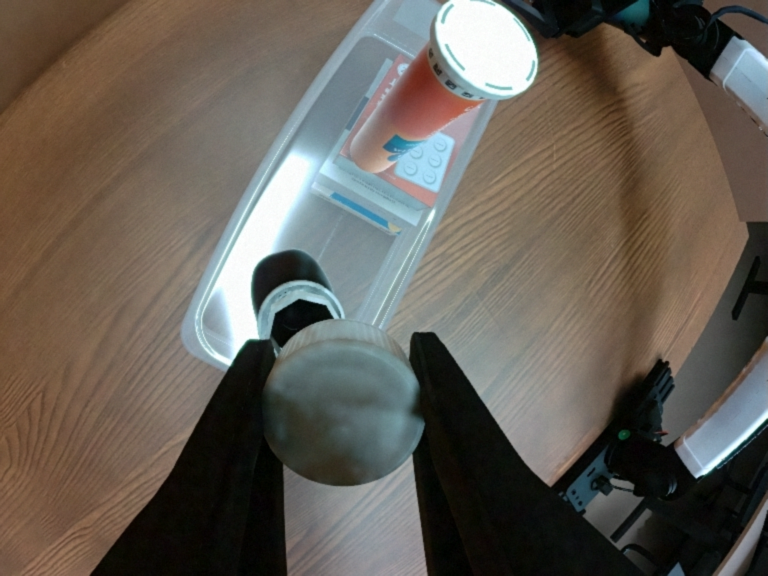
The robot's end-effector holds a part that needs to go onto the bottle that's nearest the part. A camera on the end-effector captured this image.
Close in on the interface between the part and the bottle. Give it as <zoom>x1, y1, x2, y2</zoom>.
<zoom>200, 240, 470, 510</zoom>
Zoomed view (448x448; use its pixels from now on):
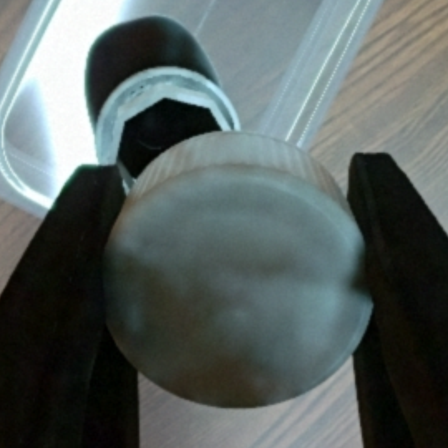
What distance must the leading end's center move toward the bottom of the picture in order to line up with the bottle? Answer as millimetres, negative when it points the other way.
-3.8
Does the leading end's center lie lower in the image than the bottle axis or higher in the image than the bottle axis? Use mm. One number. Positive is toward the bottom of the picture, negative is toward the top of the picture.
3.8
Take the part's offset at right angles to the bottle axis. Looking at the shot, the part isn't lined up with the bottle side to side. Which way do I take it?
Left
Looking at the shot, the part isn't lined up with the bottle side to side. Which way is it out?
Right
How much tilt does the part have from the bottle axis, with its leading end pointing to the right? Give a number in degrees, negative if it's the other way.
10.0
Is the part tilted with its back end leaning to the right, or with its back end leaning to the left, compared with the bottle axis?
left
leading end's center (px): [236, 245]
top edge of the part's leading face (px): [233, 129]
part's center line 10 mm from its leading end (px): [236, 279]
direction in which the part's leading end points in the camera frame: [-0.10, -0.12, 0.99]
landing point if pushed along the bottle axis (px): [201, 175]
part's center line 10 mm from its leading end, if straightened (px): [252, 276]
